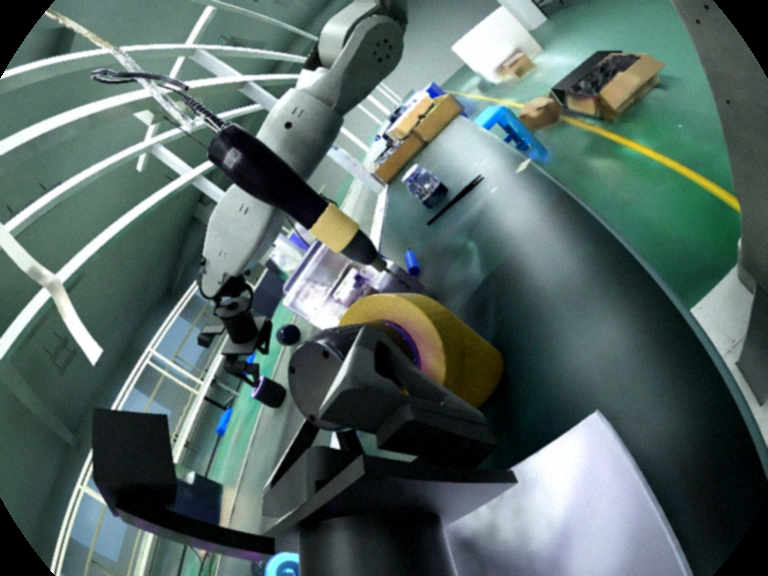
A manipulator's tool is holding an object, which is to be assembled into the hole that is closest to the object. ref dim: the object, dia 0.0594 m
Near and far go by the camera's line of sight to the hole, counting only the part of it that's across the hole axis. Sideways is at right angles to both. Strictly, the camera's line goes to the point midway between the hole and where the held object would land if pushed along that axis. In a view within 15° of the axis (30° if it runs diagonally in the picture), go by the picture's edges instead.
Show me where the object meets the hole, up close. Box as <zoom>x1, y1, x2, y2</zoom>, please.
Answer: <zoom>260, 260, 440, 440</zoom>
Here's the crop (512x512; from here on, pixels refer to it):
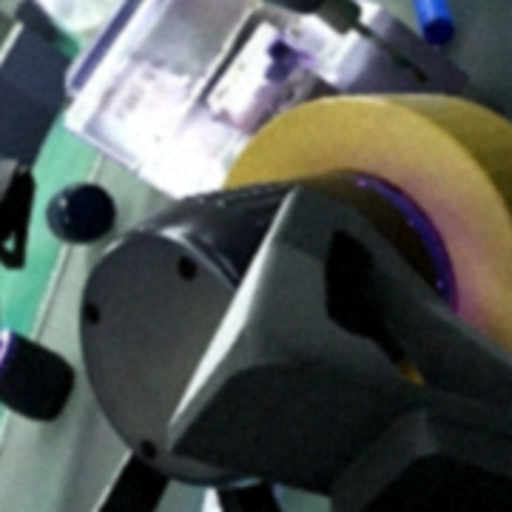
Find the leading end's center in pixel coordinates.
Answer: (345, 287)
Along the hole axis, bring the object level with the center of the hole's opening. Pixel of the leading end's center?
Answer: (350, 286)
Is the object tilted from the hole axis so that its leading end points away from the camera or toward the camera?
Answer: away
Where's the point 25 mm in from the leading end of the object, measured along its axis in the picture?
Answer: (287, 313)
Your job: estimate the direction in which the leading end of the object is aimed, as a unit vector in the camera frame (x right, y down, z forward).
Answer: [0.51, -0.03, 0.86]
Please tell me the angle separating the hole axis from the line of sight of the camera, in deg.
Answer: 36.3
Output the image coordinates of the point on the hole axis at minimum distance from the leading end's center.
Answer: (342, 291)
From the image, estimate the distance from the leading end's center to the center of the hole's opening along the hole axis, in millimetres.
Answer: 2.2
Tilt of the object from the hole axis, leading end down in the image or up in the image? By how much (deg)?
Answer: 2.6° up
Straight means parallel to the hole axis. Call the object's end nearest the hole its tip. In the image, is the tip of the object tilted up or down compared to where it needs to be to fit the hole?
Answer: up
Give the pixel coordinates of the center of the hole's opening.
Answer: (347, 289)
